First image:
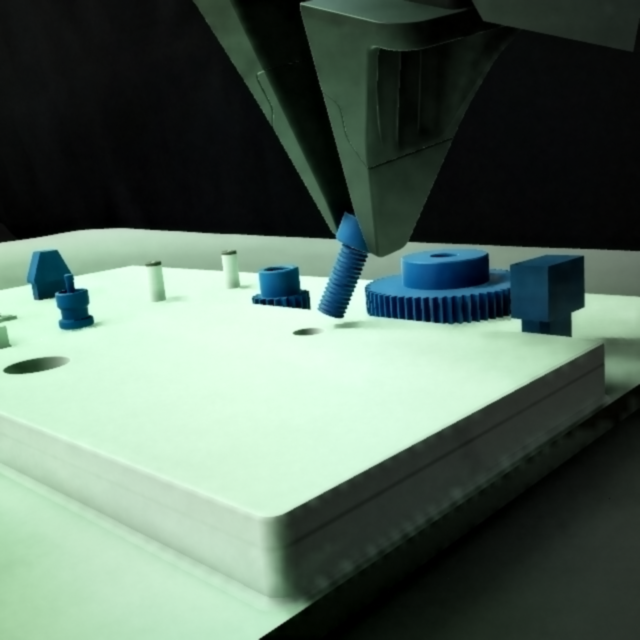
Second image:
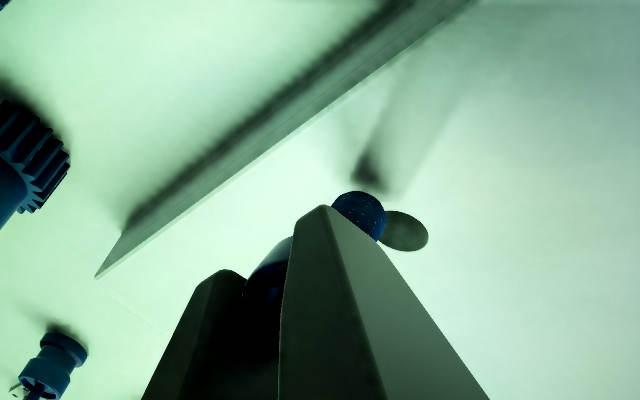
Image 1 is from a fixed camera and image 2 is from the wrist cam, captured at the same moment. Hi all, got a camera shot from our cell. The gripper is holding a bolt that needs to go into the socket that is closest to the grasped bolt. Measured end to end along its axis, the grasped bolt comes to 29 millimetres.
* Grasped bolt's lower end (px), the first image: [330, 313]
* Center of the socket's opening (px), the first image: [309, 331]
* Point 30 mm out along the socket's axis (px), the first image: [299, 223]
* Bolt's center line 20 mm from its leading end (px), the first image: [355, 247]
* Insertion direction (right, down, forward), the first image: [0.09, 0.97, 0.21]
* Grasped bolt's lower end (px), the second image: [358, 216]
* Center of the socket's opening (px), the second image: [398, 232]
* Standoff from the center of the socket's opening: 3.7 mm
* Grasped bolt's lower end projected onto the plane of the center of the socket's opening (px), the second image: [366, 197]
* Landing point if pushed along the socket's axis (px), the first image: [331, 325]

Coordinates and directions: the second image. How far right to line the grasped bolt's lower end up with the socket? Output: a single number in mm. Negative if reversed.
6.3

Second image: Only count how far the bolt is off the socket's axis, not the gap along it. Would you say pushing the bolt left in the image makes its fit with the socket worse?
Yes

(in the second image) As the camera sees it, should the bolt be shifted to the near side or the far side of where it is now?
the far side

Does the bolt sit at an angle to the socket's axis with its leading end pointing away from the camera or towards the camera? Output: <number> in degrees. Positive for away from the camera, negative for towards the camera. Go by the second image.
25
